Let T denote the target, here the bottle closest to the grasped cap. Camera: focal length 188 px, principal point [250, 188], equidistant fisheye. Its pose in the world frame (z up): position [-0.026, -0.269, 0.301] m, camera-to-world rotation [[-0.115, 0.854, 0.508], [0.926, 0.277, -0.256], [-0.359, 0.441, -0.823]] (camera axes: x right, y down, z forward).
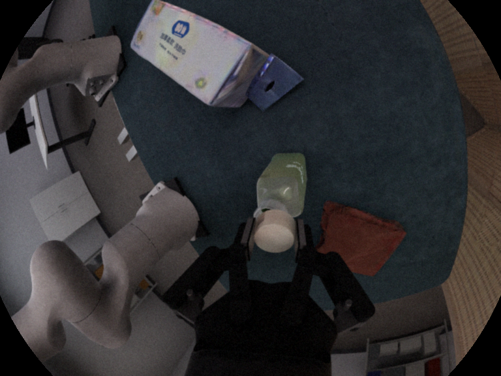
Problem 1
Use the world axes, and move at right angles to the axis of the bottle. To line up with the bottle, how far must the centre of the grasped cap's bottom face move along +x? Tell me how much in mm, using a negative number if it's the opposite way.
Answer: 1.0

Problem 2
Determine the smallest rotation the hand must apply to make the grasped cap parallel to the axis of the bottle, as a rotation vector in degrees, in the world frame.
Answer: [11, -2, 0]

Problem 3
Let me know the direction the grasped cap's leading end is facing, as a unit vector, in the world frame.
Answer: [-0.03, -0.20, -0.98]

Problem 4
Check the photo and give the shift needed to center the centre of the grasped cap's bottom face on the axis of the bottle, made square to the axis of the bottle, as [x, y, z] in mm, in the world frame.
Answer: [1.0, -8.0, 0.0]

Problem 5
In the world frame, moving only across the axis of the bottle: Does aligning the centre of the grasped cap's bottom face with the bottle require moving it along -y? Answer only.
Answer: Yes

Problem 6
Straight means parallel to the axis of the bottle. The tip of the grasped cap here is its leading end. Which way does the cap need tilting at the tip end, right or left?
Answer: Right

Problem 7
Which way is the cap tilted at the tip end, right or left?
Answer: Left

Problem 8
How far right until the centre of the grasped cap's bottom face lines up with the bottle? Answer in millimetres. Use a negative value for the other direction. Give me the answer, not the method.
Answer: -7.8

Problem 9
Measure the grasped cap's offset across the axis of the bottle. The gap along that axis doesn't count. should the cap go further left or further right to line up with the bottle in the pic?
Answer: further left
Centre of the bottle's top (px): [268, 221]
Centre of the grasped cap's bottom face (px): [275, 225]
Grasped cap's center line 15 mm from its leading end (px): [274, 236]
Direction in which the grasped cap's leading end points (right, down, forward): [0.17, -0.51, 0.84]
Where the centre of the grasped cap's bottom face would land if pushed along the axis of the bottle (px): [276, 222]
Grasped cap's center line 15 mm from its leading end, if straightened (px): [271, 235]
